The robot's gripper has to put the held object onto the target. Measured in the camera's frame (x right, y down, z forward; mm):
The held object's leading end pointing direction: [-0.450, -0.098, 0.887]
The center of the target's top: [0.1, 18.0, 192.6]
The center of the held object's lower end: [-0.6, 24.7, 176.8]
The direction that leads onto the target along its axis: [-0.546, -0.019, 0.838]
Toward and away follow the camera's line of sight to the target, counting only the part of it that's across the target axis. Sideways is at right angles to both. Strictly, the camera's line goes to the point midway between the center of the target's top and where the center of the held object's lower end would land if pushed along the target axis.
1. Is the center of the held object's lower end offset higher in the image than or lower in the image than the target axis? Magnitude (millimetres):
lower, 8 mm
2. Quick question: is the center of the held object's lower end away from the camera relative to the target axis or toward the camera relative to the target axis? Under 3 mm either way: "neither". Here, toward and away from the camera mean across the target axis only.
toward
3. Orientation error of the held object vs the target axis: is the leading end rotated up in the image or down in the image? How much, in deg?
up, 6°
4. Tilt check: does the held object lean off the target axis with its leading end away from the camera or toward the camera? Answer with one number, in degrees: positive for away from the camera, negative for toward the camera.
5
